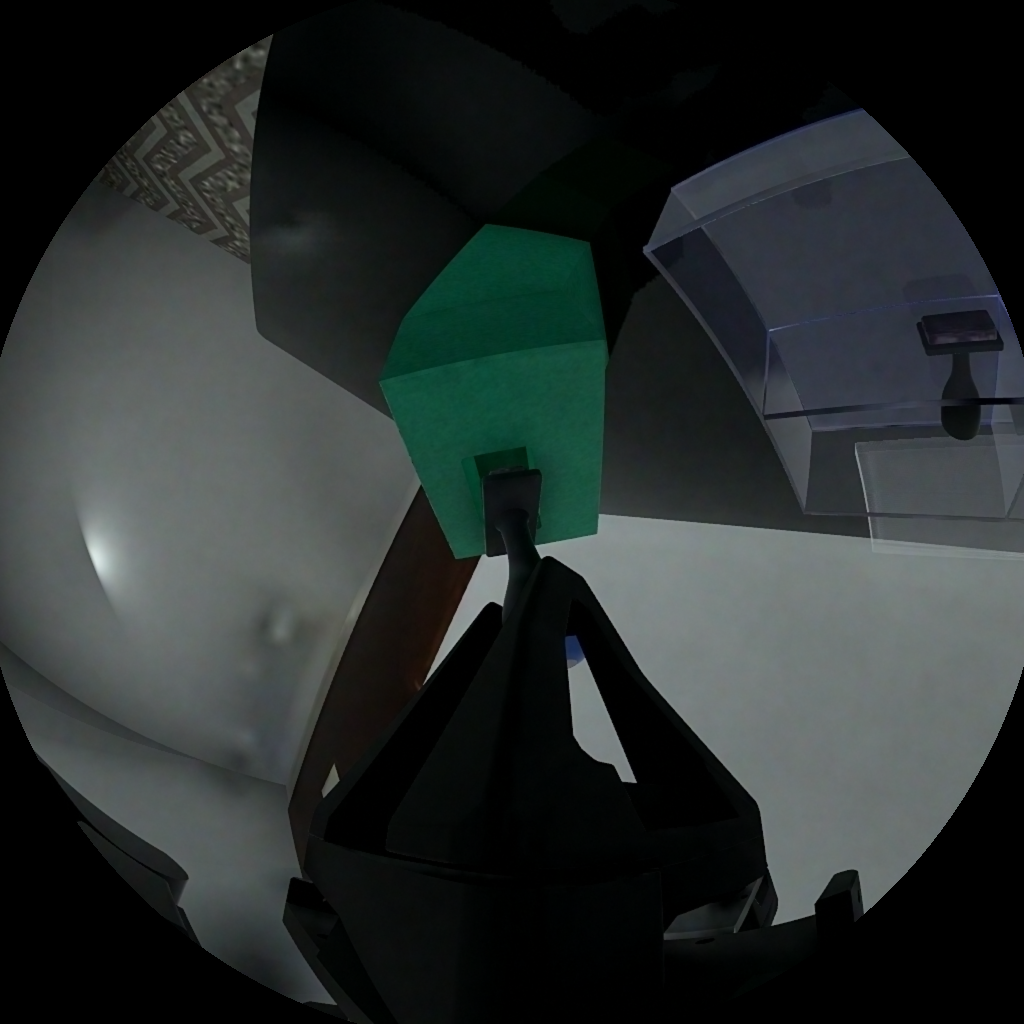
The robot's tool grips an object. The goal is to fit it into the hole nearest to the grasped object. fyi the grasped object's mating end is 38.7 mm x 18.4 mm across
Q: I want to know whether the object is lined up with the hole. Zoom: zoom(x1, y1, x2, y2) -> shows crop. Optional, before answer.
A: zoom(410, 420, 630, 640)
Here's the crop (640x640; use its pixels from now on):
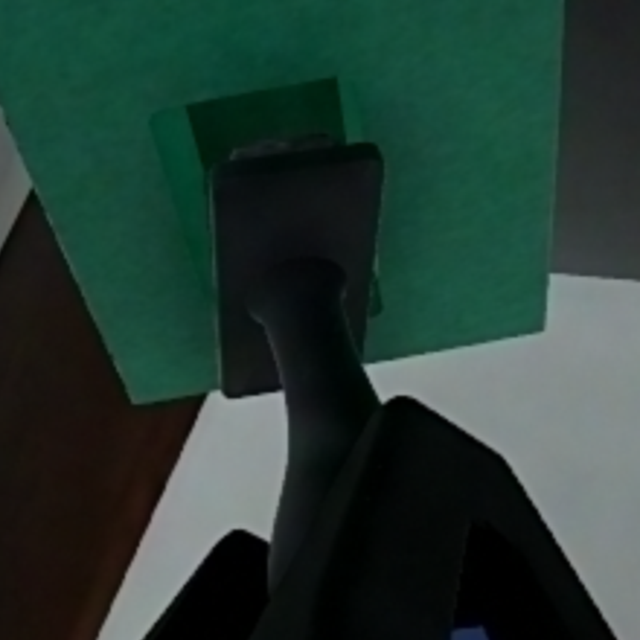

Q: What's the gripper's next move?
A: Swing the object's back end 6° left, pivoting on its leading end. Twist it 9° counterclockwise, as seen from its back end. Then slide it straight in.

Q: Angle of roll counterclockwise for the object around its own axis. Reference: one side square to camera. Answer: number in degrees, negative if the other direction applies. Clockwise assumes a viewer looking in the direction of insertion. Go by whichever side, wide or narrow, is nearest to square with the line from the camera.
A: -12

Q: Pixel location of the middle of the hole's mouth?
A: (278, 226)

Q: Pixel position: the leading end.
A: (280, 240)

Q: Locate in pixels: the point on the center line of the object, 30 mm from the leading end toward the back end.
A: (344, 448)

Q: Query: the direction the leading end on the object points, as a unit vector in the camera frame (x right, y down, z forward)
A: [-0.23, -0.73, 0.65]

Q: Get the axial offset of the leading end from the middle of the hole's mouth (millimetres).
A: 2 mm

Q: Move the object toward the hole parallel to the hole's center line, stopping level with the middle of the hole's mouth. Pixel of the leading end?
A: (278, 226)
